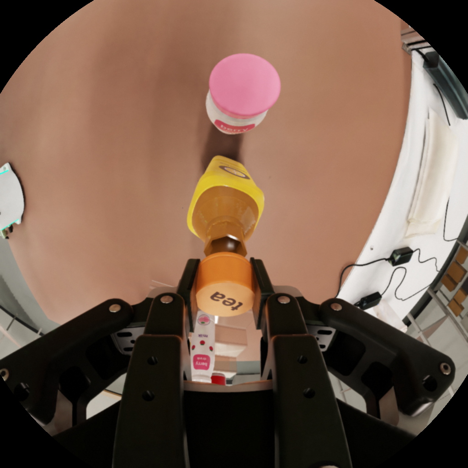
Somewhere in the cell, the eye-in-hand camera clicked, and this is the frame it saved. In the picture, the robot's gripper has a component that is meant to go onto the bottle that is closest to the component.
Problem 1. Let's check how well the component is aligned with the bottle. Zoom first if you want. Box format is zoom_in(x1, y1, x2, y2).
zoom_in(160, 210, 290, 340)
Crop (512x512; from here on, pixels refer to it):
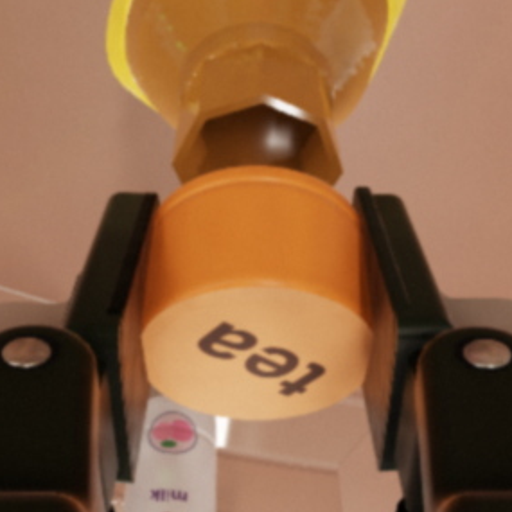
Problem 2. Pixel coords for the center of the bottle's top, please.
[258, 168]
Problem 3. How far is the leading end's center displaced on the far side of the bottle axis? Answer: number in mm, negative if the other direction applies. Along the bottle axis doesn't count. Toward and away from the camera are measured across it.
5.8
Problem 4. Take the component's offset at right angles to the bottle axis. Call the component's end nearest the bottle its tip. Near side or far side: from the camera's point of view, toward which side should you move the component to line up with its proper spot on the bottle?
Near side
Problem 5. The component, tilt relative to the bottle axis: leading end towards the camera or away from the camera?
towards
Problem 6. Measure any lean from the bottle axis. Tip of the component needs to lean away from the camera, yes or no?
Yes
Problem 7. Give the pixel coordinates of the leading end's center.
[255, 242]
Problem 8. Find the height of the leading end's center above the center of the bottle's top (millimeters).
10.3 mm
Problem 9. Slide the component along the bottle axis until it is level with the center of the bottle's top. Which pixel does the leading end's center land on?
[255, 198]
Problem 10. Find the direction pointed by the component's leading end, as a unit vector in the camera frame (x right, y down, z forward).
[-0.04, -0.58, 0.81]
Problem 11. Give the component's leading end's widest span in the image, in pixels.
216 px
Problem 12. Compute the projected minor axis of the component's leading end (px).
147 px
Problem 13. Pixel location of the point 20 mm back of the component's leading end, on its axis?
[257, 357]
